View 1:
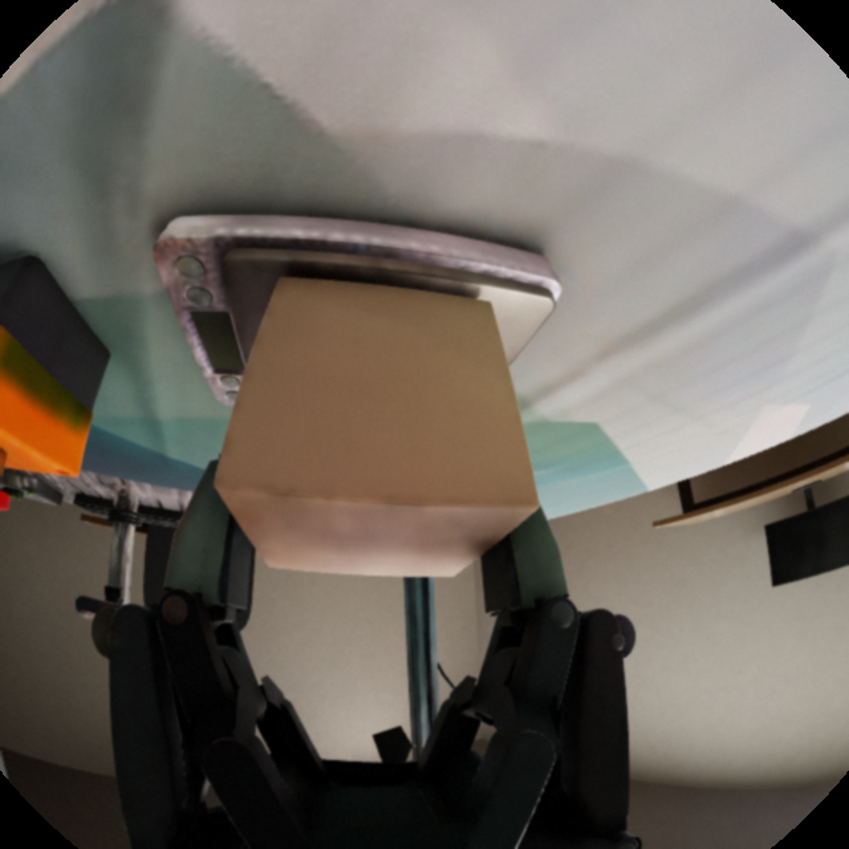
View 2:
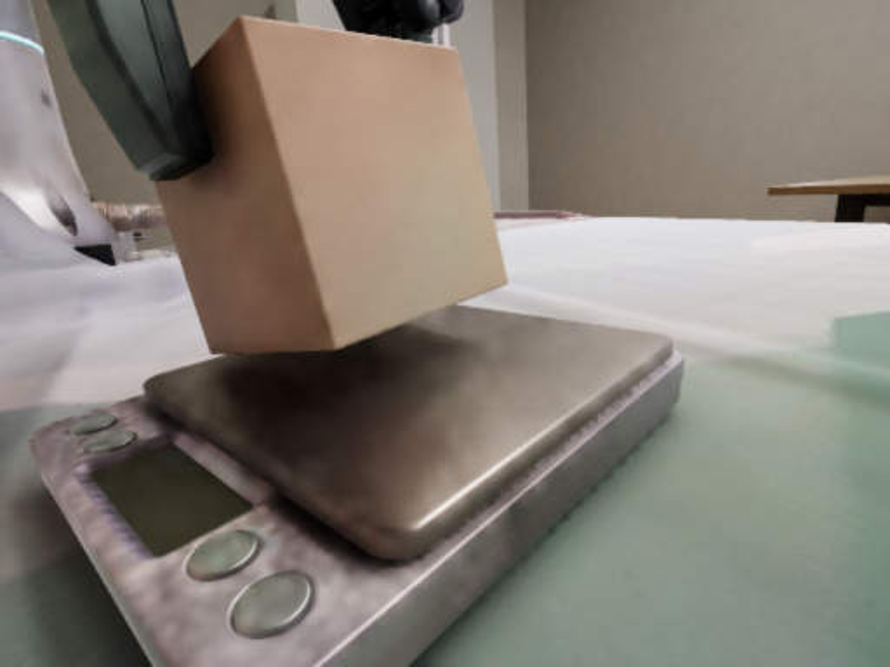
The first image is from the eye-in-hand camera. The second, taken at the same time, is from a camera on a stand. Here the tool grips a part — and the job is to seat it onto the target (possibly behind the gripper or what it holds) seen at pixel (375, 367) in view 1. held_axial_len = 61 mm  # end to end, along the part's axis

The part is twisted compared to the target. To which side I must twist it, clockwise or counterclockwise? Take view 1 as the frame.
Clockwise
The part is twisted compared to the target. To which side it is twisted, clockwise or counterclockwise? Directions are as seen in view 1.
Counterclockwise
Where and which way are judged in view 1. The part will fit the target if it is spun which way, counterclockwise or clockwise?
clockwise
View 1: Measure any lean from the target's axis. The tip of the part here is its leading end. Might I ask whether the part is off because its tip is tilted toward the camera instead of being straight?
No
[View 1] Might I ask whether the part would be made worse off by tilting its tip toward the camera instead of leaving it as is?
No
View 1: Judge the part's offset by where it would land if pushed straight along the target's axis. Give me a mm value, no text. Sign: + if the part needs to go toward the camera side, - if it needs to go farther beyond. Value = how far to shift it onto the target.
-17.1
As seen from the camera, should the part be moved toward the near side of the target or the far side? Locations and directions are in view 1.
far
